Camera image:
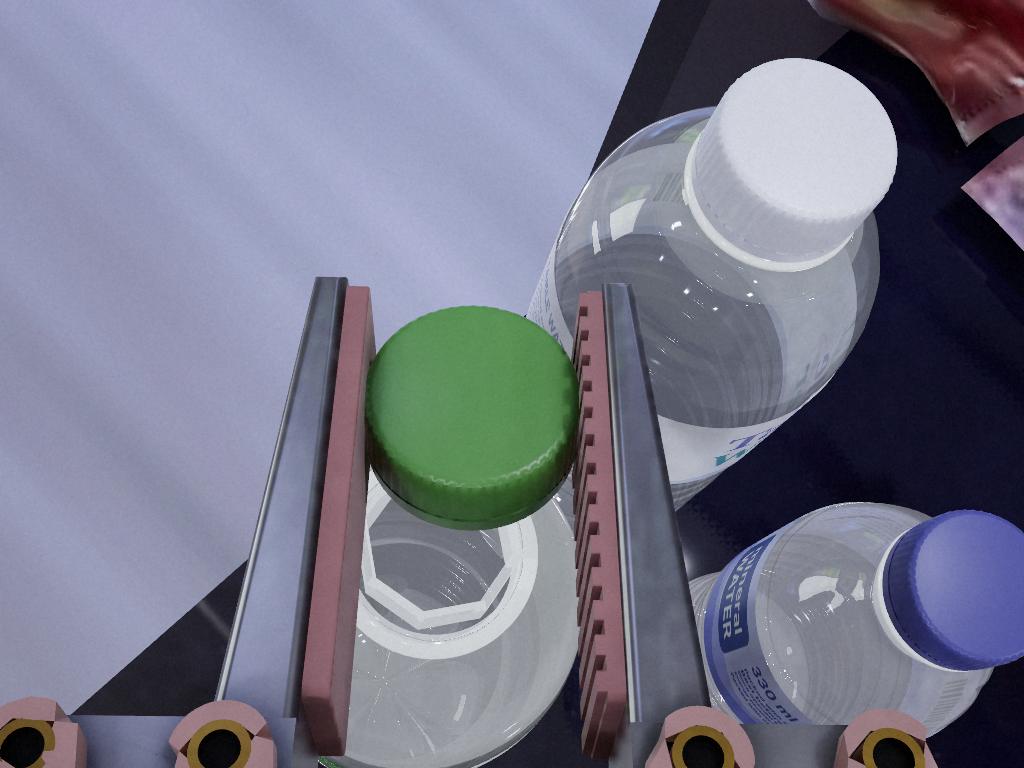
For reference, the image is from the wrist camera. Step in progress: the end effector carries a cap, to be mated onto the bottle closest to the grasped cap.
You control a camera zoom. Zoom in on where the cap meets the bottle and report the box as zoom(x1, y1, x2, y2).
zoom(180, 208, 740, 768)
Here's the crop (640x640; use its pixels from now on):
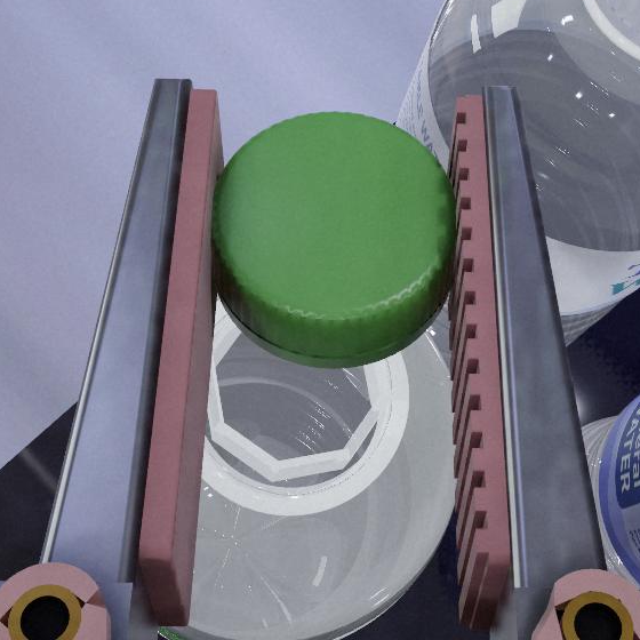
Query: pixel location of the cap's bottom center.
[333, 258]
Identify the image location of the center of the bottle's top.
[297, 376]
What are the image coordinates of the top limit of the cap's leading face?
[334, 158]
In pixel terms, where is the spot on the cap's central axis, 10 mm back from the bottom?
[334, 215]
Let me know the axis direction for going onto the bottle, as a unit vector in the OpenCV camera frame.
[-0.14, 0.33, 0.93]
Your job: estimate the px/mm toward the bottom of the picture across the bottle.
8.0
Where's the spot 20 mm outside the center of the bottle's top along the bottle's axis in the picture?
[311, 339]
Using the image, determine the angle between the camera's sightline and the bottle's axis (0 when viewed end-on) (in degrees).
13
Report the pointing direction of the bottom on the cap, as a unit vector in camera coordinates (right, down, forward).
[-0.03, 0.53, 0.85]
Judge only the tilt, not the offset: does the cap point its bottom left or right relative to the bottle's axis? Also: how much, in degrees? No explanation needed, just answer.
6° right
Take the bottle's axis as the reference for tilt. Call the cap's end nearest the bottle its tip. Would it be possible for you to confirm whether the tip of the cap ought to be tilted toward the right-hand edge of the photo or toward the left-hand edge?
It ought to be tilted toward the left-hand edge.
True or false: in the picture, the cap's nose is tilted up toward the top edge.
False
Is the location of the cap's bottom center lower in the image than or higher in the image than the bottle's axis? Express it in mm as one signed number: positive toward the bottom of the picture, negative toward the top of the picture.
-12.7
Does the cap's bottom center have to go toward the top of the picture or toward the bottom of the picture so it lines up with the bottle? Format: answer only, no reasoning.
Down
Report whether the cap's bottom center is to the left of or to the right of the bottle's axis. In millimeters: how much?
3.5 mm right
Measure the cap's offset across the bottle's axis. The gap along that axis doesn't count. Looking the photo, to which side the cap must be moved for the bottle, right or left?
Left
